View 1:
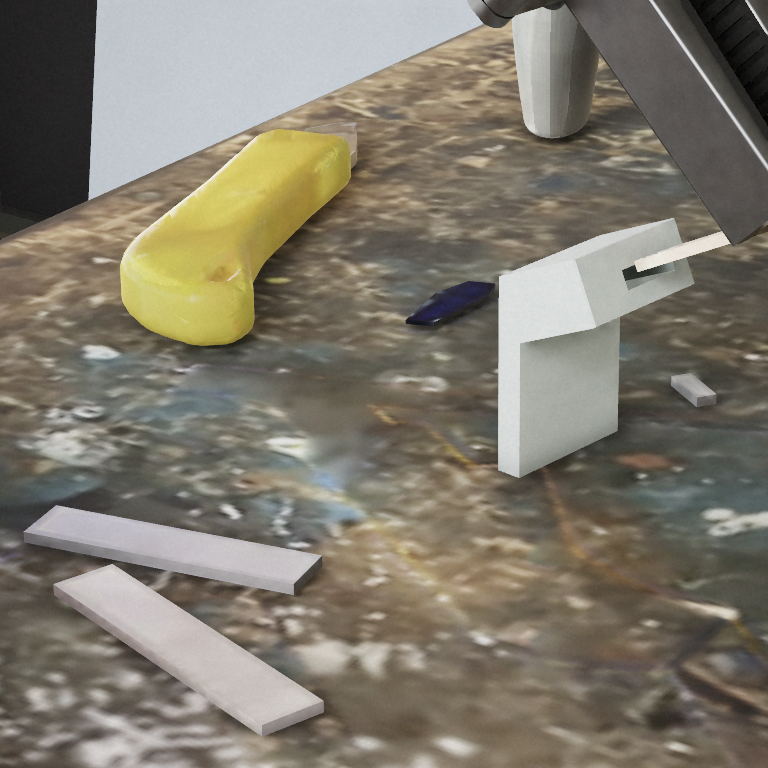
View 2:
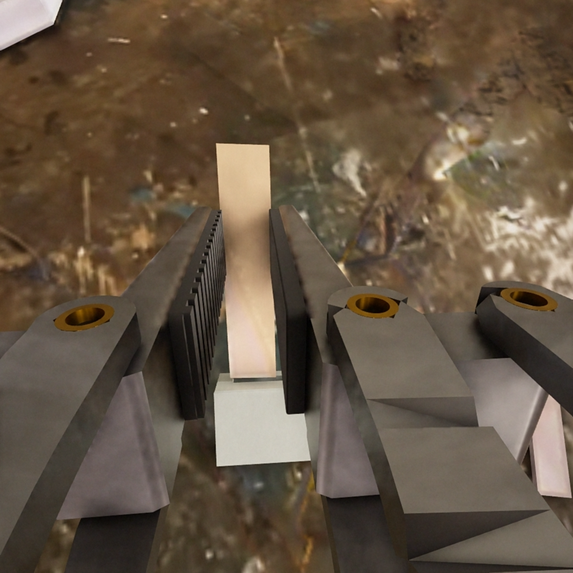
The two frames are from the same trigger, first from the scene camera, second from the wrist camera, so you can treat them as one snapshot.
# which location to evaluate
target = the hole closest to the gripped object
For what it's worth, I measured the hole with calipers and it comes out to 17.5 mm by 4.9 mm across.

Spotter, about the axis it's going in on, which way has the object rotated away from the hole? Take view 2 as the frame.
Clockwise
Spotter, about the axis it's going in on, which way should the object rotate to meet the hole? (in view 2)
Counterclockwise
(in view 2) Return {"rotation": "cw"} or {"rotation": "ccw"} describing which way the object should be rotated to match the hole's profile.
{"rotation": "ccw"}
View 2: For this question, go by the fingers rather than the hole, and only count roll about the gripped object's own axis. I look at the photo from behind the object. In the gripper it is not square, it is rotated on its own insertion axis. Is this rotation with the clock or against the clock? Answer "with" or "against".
with
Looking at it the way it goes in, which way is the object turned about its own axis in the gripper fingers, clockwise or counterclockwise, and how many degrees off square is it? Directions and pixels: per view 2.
2° clockwise
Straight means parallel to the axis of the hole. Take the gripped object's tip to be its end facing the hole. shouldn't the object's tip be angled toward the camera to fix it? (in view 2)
yes
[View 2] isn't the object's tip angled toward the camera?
no
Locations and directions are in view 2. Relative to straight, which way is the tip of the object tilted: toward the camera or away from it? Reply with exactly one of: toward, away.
away
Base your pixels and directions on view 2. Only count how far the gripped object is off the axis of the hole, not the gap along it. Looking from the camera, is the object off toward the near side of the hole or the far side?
Near side
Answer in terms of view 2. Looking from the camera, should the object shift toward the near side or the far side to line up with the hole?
Far side
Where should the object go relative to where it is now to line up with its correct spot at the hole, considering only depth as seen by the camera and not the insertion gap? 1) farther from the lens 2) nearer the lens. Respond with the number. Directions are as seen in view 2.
1
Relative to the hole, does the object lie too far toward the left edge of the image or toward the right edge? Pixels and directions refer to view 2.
It lies too far toward the left edge.
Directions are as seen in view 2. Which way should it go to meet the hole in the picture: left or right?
Right
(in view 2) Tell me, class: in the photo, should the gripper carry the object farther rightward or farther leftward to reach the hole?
It should carry it farther rightward.
